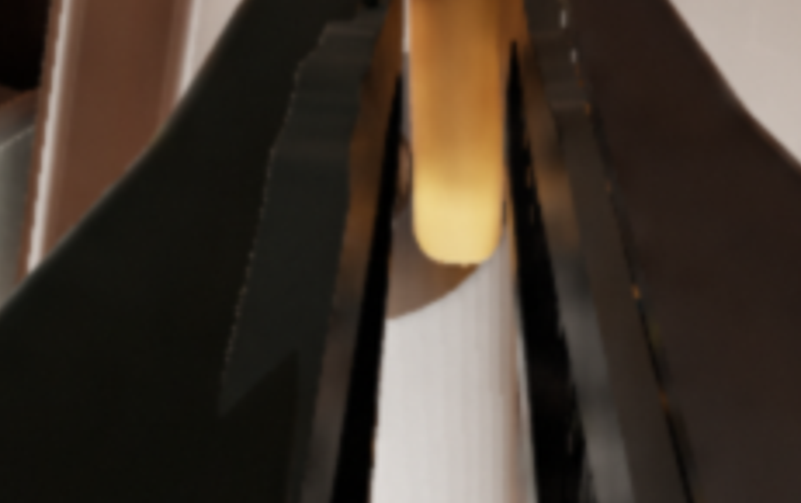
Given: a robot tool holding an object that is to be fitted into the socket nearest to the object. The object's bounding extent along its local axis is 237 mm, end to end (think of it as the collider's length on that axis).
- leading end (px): x=458, y=230
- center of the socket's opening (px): x=353, y=172
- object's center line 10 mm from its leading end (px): x=458, y=150
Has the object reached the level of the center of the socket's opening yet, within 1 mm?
yes
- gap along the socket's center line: 0.1 mm
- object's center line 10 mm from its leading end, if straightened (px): x=456, y=148
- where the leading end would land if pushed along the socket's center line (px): x=458, y=231
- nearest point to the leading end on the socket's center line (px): x=353, y=171
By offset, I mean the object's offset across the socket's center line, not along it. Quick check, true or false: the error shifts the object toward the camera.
True
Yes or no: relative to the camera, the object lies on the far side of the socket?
No
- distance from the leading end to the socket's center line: 10.4 mm
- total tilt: 2 degrees
